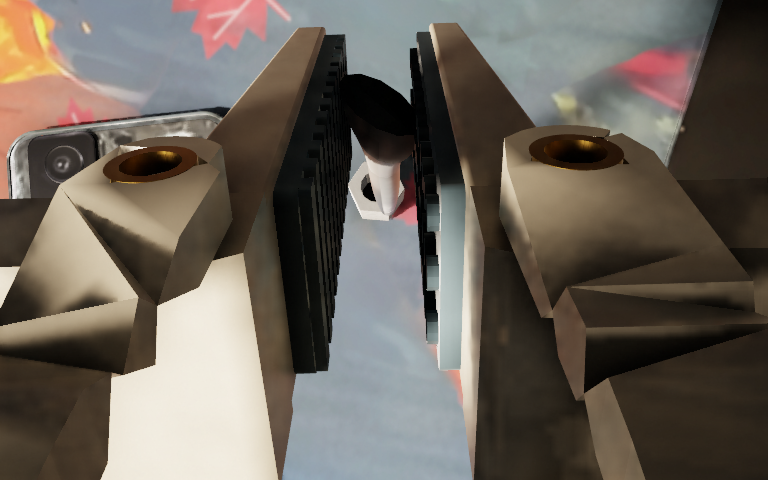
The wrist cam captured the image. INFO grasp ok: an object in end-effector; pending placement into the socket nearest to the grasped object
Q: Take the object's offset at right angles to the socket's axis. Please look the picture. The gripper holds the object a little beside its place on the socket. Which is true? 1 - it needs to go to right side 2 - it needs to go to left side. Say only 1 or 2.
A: 2
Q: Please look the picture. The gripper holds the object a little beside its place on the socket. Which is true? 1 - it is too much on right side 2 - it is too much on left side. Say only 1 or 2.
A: 1
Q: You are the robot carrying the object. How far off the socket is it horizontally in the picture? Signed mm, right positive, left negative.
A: +3 mm
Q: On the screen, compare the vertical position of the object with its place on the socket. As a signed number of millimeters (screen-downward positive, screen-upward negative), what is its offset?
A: +9 mm
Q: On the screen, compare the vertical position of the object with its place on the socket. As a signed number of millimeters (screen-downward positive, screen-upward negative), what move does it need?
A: -9 mm
